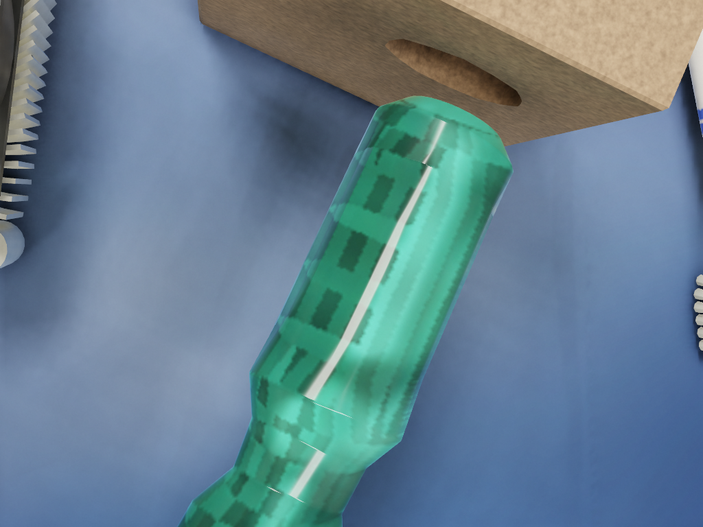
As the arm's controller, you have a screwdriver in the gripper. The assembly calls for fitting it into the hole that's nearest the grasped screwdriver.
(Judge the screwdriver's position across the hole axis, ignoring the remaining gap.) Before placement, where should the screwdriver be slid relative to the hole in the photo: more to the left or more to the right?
It should be slid more to the left.
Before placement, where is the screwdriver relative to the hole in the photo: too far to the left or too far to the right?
It's too far to the right.
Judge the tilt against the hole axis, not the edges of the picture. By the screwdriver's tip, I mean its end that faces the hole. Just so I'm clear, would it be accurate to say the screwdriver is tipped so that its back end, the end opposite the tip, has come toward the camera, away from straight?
Yes
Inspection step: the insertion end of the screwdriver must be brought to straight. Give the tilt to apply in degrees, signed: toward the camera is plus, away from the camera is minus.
8°
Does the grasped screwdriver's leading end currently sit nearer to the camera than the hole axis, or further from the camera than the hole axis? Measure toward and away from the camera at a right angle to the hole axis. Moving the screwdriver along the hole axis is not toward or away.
Nearer
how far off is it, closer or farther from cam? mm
closer, 8.1 mm
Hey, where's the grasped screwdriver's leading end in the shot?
[453, 120]
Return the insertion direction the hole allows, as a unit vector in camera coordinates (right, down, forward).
[0.39, -0.92, 0.00]
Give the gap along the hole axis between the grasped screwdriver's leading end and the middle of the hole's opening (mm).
9.4 mm
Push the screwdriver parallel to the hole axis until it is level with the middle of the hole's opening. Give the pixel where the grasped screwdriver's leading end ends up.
[476, 68]
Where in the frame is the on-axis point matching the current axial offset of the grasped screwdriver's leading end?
[434, 123]
